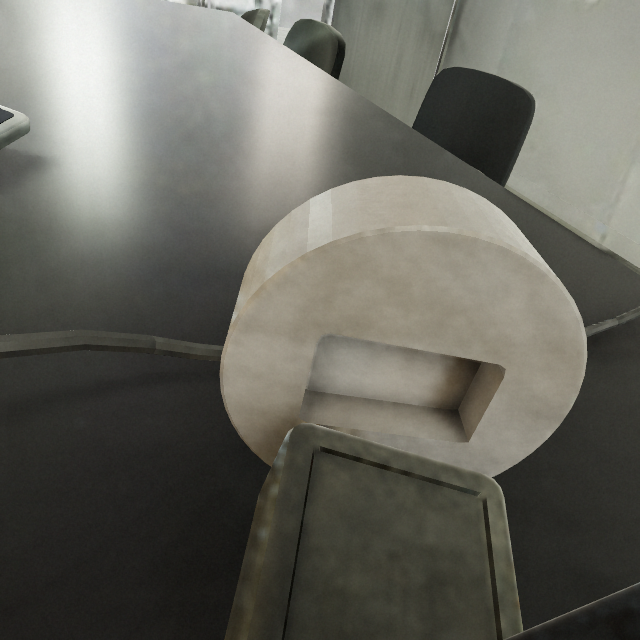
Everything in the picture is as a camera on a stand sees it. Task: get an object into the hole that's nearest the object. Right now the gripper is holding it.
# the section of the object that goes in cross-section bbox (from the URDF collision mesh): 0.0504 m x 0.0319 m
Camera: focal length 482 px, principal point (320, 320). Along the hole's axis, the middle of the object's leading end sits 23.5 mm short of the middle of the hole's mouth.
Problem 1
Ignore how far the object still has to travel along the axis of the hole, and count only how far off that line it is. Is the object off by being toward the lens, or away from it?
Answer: Away from the lens, 3 mm.
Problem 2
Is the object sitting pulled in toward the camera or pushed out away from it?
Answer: Pushed out away from the camera, 3 mm.
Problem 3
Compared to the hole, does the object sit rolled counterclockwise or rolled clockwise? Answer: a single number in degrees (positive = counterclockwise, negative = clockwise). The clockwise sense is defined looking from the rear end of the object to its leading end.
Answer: -6
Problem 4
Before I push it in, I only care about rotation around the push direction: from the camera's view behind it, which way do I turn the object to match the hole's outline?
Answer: Counterclockwise
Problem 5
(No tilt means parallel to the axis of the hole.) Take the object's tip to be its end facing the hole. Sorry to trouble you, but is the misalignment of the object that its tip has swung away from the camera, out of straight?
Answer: No
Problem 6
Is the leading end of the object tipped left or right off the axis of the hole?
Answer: Right
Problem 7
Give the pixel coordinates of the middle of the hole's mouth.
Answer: (399, 393)
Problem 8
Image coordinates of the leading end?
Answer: (376, 475)
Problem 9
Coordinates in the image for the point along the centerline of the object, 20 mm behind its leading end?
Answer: (372, 563)
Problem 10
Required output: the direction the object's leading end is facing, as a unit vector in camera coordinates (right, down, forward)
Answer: [0.13, -0.68, 0.72]
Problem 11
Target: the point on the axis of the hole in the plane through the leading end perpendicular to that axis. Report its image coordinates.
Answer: (412, 463)
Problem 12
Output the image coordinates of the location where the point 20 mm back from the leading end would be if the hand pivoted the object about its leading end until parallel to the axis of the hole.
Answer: (385, 557)
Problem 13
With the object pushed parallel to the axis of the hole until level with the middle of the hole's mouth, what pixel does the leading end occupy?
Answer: (369, 405)
